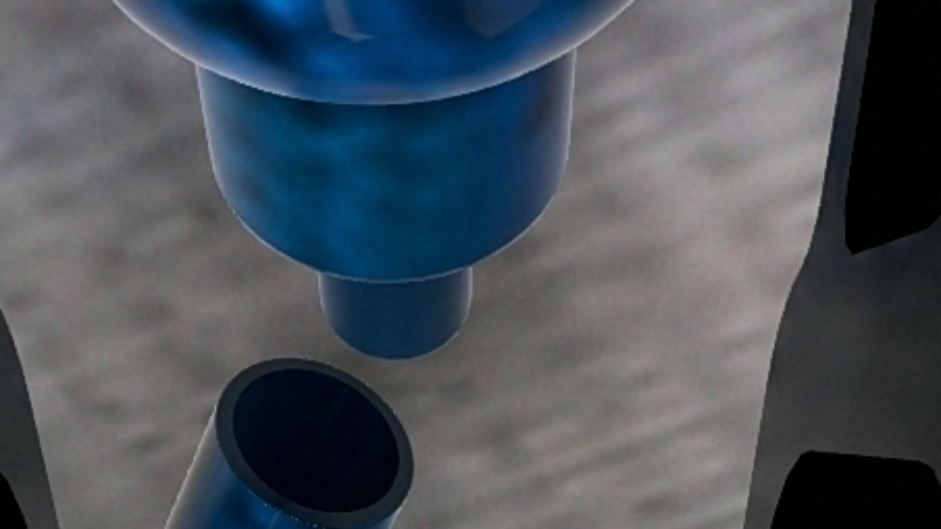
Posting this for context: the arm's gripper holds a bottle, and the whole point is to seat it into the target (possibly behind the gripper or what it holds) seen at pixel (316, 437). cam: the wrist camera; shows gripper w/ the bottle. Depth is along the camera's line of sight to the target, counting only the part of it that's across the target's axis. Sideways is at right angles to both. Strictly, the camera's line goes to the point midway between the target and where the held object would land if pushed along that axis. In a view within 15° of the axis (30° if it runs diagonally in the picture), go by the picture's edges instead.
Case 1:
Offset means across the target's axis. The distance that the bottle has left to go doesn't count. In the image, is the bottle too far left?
No
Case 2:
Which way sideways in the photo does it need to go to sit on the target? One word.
left
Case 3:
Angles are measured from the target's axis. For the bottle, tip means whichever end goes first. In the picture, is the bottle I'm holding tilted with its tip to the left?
No
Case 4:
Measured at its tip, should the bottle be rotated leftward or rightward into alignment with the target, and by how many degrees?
Leftward, 16°
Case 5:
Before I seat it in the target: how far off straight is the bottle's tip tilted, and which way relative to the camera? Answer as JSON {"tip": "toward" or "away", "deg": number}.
{"tip": "away", "deg": 19}
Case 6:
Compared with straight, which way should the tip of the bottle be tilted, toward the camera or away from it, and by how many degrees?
Toward the camera, 19°
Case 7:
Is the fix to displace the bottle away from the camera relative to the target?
No
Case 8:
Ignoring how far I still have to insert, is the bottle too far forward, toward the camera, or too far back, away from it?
It's too far back.
